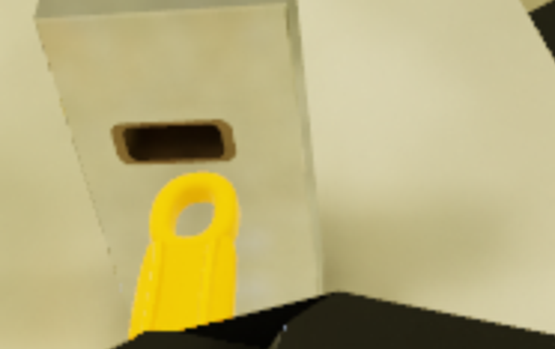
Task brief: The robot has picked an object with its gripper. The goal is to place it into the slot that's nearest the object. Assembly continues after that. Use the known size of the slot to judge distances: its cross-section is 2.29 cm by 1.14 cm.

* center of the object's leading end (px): (199, 180)
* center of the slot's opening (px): (173, 142)
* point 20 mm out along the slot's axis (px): (164, 208)
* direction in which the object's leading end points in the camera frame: [0.10, -0.66, 0.75]
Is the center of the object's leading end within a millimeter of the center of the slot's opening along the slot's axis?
no
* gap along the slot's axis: 22 mm
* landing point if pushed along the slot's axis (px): (208, 105)
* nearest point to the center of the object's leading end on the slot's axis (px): (163, 216)
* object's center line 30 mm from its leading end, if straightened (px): (186, 297)
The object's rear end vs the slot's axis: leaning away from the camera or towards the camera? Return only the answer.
towards
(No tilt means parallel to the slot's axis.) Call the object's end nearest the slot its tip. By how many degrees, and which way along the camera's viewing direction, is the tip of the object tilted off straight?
7° away from the camera
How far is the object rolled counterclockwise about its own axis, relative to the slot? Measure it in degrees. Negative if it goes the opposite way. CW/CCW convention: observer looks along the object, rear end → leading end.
4
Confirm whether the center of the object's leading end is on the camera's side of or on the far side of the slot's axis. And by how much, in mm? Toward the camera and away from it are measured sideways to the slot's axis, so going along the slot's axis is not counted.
camera's side, 13 mm
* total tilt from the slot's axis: 7°
